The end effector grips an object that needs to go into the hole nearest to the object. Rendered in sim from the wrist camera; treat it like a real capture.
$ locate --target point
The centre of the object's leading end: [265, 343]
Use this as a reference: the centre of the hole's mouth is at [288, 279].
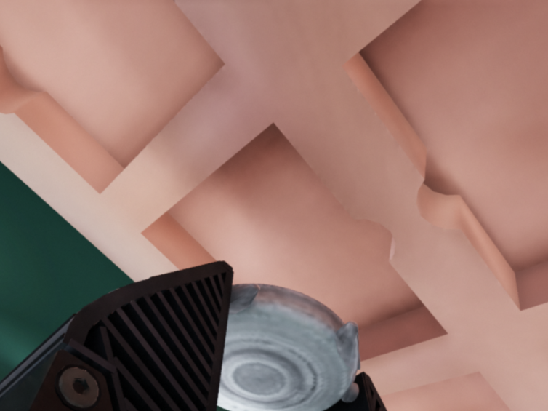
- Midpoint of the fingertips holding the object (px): [260, 346]
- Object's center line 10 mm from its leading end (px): [259, 377]
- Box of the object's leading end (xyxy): [180, 278, 354, 394]
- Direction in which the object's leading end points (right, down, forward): [0.16, -0.68, 0.72]
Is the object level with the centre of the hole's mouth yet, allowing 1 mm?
No
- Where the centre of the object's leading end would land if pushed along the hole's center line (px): [299, 247]
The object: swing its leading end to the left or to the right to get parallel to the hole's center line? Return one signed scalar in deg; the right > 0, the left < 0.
7.4
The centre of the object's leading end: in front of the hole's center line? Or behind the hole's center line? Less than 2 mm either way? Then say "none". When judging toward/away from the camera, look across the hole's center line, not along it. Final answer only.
In front
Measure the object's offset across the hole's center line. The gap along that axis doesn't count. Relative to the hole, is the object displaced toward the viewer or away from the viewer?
Toward the viewer
